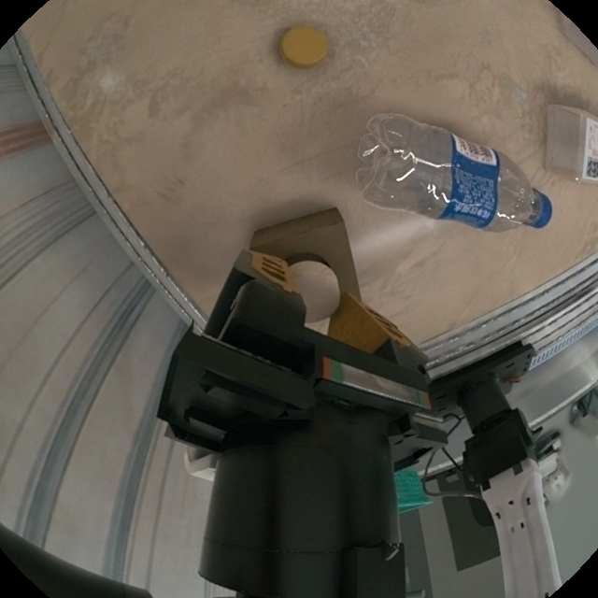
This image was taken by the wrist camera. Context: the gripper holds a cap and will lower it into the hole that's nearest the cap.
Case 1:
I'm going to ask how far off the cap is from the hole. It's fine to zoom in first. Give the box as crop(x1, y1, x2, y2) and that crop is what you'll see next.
crop(240, 210, 370, 340)
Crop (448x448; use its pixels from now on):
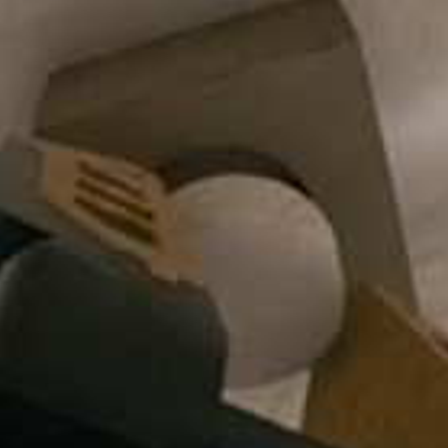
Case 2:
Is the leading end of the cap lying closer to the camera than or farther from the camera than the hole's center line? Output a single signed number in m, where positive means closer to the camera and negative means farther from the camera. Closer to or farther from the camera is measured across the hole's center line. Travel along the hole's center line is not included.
+0.0044
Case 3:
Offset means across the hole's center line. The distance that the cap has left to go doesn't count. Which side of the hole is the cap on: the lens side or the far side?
the lens side
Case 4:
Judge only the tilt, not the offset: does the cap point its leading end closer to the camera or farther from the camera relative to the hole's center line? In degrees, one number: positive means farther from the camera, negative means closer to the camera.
0
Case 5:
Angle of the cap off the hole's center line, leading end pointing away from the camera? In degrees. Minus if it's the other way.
0
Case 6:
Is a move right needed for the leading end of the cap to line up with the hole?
No
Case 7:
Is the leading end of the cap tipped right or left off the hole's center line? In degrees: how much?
Right, 1°
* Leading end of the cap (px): (234, 265)
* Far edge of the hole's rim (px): (229, 304)
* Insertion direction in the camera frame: [-0.03, -0.60, 0.80]
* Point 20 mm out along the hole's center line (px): (227, 288)
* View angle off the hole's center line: 32°
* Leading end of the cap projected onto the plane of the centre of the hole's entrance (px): (228, 208)
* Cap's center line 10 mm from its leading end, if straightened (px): (237, 299)
